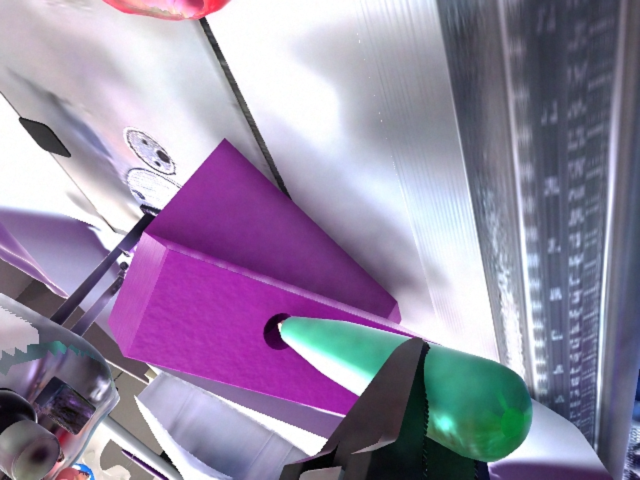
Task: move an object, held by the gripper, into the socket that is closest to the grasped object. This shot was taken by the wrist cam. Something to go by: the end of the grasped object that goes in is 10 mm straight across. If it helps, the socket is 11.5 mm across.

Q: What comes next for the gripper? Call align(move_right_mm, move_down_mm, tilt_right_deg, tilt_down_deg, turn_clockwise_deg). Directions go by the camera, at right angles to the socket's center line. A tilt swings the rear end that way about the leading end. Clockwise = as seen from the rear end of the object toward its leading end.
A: align(1.4, 3.0, -4, 4, 0)

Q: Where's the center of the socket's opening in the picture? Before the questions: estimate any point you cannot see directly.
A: (281, 331)

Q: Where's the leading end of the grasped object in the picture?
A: (279, 324)

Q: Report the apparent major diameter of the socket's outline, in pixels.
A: 38

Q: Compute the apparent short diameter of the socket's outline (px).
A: 34

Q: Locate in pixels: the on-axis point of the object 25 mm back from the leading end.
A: (318, 340)

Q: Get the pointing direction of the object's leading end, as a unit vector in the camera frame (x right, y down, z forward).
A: [-0.47, -0.06, 0.88]

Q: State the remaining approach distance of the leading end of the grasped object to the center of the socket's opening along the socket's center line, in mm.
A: 2 mm

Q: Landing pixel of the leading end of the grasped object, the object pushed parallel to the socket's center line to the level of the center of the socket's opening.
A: (276, 322)

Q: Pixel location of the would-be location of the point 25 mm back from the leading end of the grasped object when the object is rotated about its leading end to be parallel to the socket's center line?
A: (313, 347)

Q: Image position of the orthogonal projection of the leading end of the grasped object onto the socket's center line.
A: (284, 333)

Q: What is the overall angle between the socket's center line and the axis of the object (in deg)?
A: 5
